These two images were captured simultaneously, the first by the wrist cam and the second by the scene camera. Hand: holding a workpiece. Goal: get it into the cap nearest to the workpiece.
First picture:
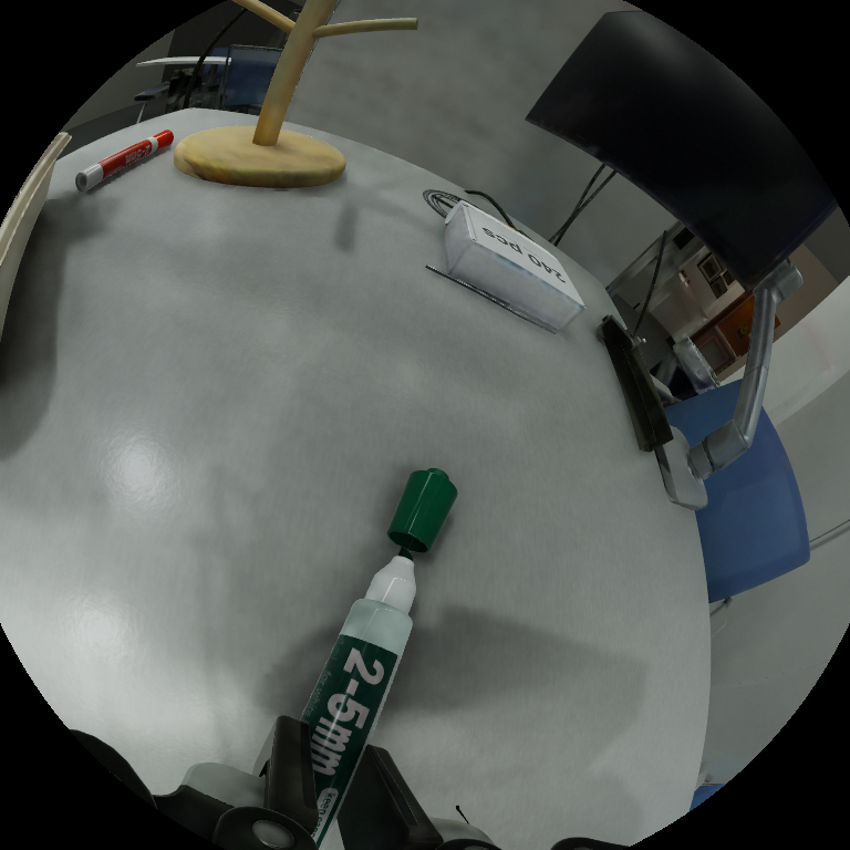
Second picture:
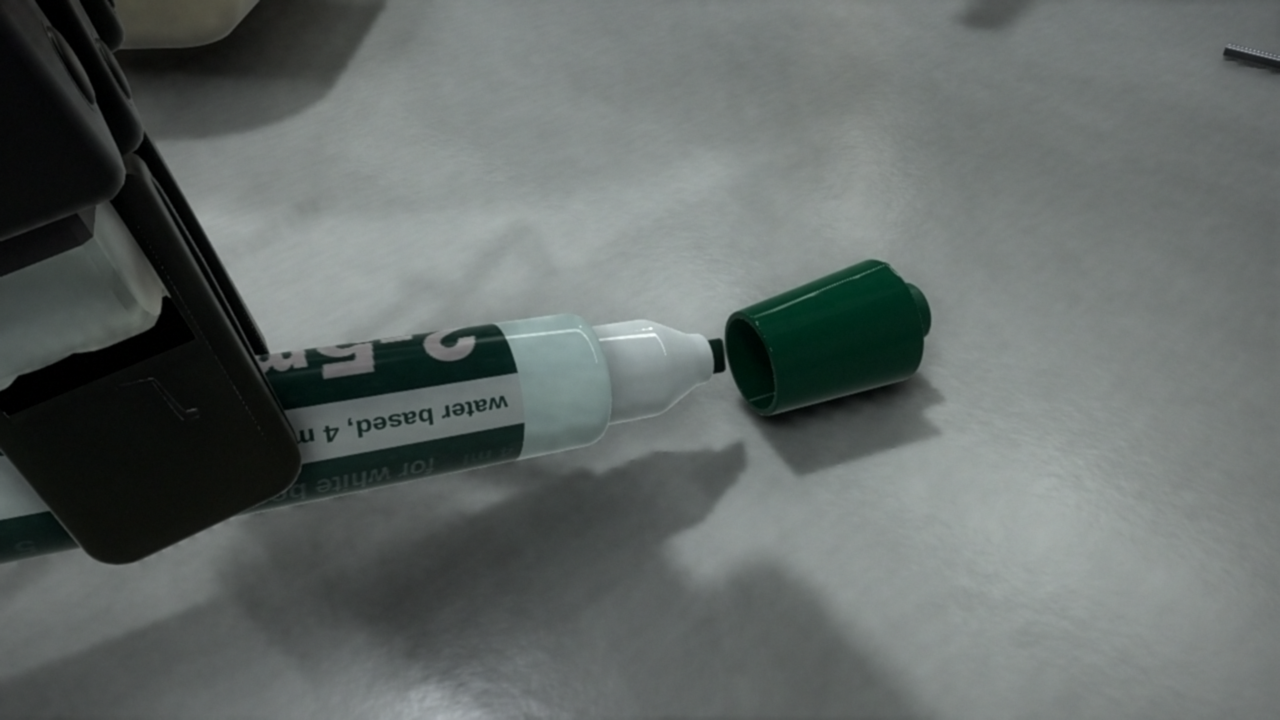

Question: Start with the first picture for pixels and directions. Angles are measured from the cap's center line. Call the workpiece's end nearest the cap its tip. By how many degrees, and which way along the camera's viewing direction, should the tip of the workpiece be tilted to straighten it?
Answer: 9° toward the camera
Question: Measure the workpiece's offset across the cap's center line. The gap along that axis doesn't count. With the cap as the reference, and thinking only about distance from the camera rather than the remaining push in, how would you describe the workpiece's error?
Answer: Closer to the camera than the target
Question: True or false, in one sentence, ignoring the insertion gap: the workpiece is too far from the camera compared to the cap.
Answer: False, it is not too far from the camera.
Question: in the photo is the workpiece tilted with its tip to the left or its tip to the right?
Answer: left
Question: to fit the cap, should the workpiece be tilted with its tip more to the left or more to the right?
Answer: right
